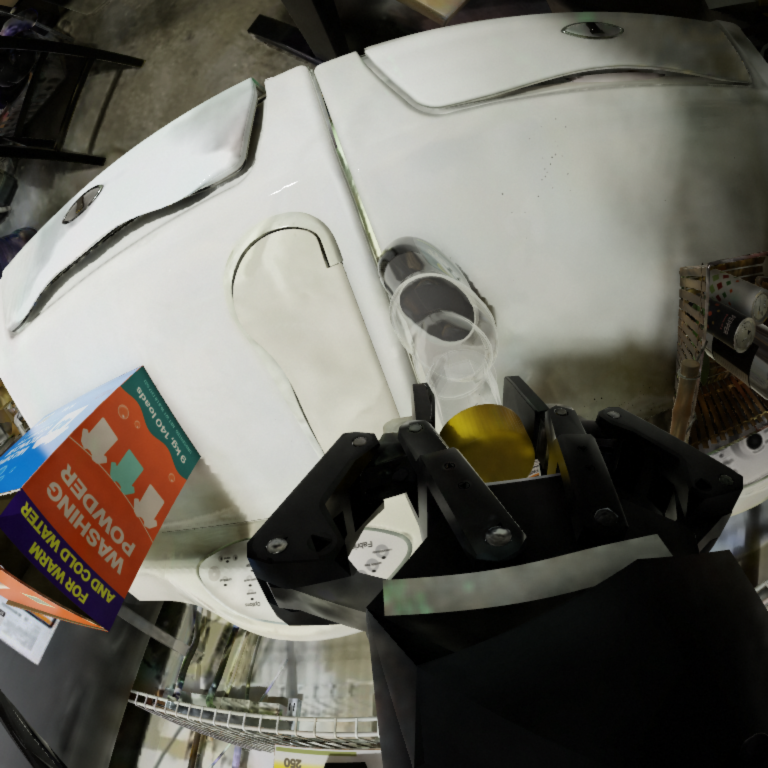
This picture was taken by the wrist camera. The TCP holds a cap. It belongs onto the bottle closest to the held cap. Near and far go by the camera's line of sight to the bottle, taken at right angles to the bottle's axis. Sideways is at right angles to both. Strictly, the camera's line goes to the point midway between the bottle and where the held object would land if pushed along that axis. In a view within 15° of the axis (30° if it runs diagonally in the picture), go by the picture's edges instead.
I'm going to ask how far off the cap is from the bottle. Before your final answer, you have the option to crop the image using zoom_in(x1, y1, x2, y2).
zoom_in(370, 340, 540, 510)
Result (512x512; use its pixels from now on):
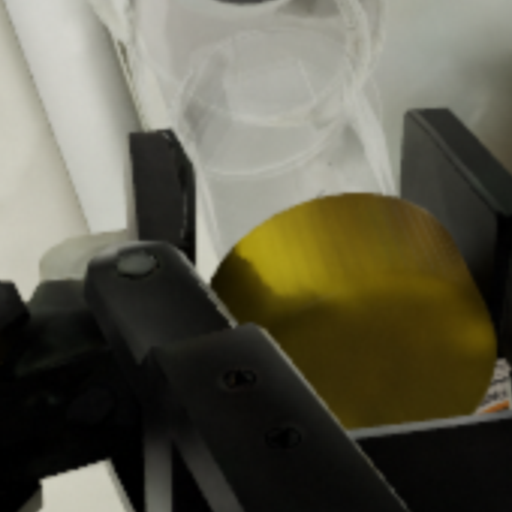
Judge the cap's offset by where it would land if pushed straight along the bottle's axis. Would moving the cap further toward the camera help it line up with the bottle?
Yes
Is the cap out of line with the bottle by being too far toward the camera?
No
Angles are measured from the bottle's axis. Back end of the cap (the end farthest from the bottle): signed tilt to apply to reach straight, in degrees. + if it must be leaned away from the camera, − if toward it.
-2°
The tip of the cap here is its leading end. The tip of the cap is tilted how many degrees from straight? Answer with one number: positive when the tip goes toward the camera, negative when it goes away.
+2°
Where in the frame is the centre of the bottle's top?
(296, 193)
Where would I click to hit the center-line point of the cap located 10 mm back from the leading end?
(351, 354)
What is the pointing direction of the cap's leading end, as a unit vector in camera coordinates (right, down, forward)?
[-0.02, -0.51, 0.86]
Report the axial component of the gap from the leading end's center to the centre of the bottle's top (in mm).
17.4
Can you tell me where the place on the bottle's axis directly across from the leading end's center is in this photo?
(320, 267)
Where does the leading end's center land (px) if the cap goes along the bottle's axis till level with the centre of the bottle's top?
(309, 228)
